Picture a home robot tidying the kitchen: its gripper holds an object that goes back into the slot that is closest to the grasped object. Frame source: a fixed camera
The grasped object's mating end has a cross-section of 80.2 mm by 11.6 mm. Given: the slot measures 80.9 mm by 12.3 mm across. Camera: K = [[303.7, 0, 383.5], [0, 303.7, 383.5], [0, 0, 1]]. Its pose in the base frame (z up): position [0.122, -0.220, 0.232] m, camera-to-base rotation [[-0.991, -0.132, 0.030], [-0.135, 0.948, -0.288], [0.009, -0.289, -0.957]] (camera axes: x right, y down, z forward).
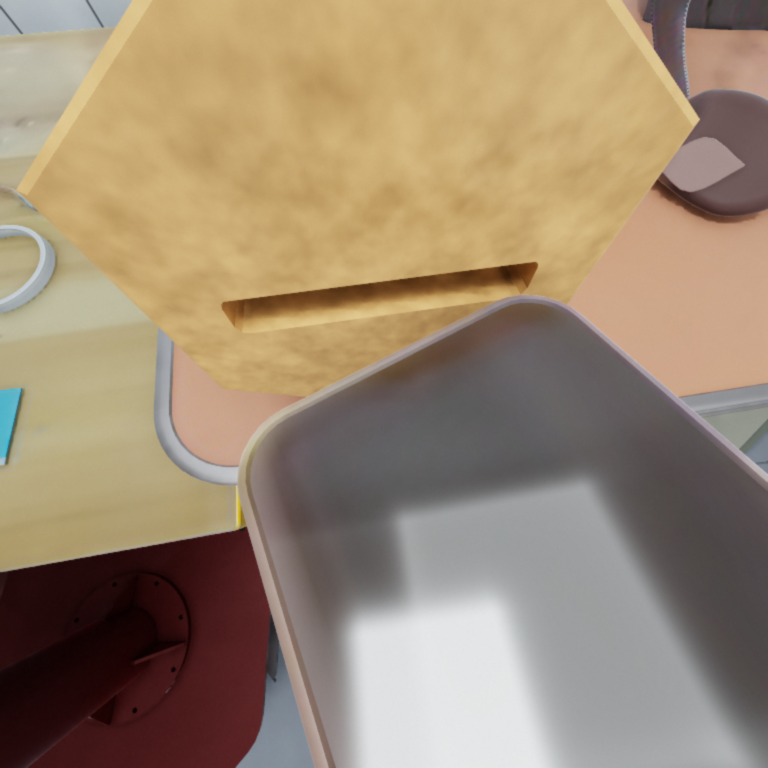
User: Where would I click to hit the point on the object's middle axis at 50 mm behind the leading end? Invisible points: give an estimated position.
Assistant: [549, 588]
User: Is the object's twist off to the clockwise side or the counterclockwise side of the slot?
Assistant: counterclockwise
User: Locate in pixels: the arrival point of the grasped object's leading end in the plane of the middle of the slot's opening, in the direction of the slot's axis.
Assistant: [383, 299]
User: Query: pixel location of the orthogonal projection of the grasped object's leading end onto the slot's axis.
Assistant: [398, 360]
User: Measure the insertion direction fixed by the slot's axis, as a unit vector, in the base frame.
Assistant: [0.28, -0.94, -0.21]
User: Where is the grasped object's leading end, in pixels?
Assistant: [396, 361]
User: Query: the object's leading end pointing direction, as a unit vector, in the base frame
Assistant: [0.58, -0.79, -0.21]
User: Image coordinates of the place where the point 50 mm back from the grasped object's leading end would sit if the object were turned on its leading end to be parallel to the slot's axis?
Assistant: [453, 628]
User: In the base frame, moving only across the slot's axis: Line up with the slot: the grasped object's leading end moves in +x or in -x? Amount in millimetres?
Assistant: -x, 0.5 mm
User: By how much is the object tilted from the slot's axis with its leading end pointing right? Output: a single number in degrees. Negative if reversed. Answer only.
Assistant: -19
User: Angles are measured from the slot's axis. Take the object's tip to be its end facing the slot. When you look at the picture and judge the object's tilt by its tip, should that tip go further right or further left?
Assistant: The tip should go further right.
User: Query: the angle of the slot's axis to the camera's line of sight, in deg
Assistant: 46°
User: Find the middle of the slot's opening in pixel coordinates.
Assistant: [384, 299]
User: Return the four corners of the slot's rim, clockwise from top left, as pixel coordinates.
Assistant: [217, 302], [541, 261], [522, 296], [240, 334]
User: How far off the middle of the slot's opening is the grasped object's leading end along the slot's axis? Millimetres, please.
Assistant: 19.7 mm
